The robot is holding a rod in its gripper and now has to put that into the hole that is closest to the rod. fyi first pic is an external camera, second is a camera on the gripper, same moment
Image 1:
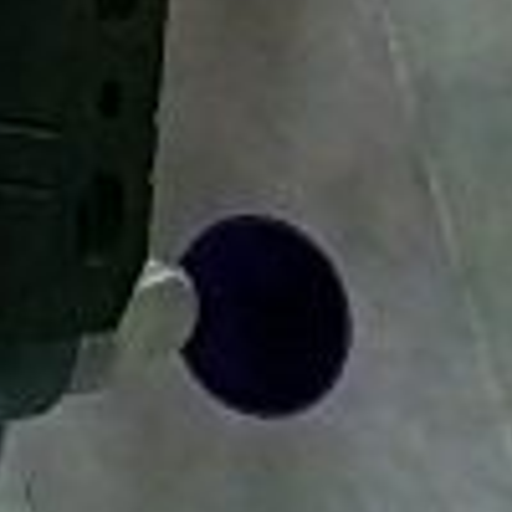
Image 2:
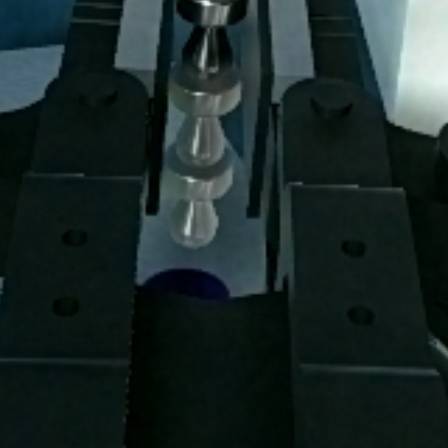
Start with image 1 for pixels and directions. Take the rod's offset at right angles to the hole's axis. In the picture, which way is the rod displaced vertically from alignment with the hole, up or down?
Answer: Up
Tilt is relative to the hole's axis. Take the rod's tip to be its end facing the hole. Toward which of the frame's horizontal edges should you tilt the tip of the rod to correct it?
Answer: Toward the top edge
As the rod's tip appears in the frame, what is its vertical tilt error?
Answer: Tip tilted down
